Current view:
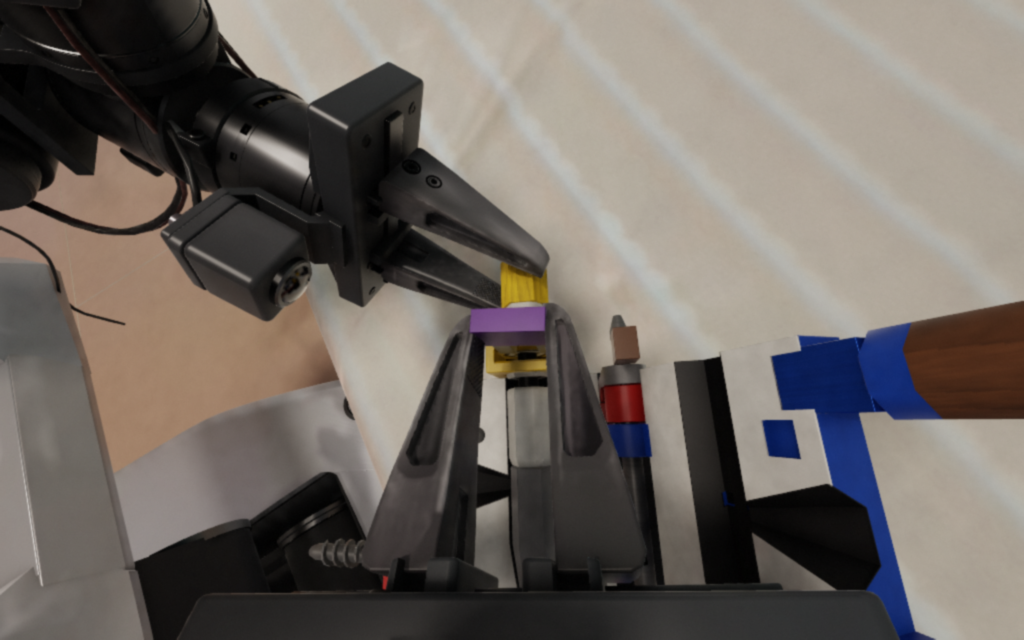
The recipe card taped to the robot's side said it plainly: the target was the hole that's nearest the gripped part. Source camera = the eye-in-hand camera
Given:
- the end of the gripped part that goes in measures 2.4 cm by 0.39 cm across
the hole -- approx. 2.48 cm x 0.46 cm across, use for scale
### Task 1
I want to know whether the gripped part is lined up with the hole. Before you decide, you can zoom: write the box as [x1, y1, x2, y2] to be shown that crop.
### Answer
[480, 270, 610, 400]
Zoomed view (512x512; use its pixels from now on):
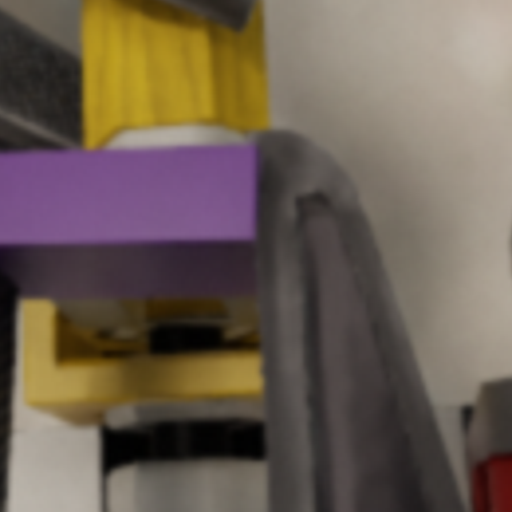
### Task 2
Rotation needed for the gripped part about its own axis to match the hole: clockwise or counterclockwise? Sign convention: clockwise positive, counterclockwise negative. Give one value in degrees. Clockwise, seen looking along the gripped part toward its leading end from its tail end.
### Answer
-3
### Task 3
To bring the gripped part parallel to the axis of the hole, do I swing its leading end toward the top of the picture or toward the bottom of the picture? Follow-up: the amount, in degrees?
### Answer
4° up
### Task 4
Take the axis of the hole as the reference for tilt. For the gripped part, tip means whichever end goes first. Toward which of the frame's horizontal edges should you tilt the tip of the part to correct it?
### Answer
Toward the top edge
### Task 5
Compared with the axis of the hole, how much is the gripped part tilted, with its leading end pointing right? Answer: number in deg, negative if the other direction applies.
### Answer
1
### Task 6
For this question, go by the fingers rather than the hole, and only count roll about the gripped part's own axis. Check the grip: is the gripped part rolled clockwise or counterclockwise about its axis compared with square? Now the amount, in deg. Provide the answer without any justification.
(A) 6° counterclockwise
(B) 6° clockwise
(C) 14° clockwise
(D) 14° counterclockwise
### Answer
B
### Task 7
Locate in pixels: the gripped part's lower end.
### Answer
[196, 317]
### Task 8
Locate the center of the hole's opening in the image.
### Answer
[166, 330]
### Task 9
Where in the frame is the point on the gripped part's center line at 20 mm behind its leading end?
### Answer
[160, 268]
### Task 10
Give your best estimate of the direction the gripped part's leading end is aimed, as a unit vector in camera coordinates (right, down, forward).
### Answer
[0.21, 0.30, 0.93]
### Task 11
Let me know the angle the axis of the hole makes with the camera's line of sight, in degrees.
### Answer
13
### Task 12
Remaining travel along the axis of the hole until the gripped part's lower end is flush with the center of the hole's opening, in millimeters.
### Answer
Hard to tell when looking along the axis: roughly 0 to 7 mm. A look from the side would help.
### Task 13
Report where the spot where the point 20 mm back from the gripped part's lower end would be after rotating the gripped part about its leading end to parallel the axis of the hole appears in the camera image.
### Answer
[164, 281]
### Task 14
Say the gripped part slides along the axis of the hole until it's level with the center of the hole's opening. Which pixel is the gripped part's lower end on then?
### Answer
[201, 322]
